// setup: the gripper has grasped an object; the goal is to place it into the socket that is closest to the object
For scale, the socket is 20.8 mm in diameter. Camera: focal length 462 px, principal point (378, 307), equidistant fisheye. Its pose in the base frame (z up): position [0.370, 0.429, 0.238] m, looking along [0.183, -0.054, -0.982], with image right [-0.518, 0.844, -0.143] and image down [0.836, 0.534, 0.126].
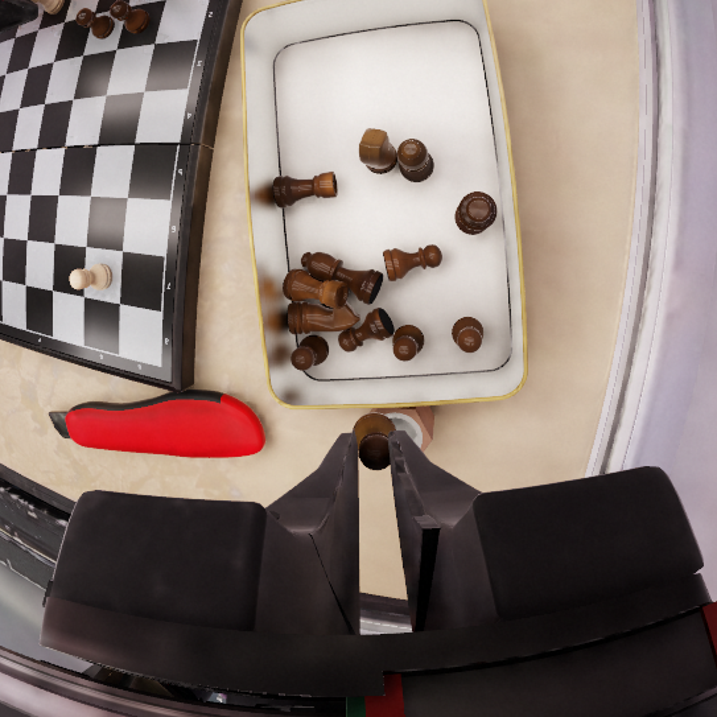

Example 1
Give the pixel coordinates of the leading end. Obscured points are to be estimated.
(374, 431)
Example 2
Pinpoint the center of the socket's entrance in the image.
(395, 437)
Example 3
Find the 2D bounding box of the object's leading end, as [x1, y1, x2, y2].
[352, 411, 395, 451]
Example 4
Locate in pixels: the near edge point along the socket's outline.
(401, 418)
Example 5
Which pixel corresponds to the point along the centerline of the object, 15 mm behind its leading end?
(375, 444)
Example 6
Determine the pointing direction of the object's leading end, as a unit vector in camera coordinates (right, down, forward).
[-0.05, -0.03, 1.00]
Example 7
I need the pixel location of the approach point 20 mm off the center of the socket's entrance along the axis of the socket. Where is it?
(390, 455)
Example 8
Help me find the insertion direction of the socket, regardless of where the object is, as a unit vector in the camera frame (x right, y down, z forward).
[0.14, -0.13, 0.98]
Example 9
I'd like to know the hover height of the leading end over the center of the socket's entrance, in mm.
46.7 mm
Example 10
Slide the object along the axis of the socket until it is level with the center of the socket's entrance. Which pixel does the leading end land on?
(389, 393)
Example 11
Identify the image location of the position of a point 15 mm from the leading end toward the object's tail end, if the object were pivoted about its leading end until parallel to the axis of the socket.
(367, 448)
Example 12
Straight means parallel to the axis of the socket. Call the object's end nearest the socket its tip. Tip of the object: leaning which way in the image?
Left
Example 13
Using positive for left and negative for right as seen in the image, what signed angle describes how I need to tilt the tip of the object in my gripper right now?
-9°
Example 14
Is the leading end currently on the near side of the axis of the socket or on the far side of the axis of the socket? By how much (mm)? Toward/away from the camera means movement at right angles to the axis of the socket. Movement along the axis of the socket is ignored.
near side, 20.5 mm
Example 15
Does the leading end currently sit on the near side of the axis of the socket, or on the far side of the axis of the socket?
near side
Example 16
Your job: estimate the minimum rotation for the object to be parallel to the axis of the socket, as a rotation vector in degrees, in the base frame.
[6, 10, 0]
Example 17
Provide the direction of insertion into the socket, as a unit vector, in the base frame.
[0.00, 0.00, -1.00]
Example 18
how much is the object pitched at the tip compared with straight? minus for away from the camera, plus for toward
-8°
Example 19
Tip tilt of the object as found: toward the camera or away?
As found, the tip is tilted 8° away from the camera.
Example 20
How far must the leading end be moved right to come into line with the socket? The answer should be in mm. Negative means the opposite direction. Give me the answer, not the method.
9.4
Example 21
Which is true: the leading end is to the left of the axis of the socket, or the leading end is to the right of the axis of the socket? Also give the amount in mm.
left, 9.4 mm
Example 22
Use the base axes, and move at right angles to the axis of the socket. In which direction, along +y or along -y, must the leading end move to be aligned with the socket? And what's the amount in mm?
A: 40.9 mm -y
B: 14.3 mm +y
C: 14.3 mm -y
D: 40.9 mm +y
B
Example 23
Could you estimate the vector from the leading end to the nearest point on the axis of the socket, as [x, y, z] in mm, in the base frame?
[17.3, 14.3, 0.0]
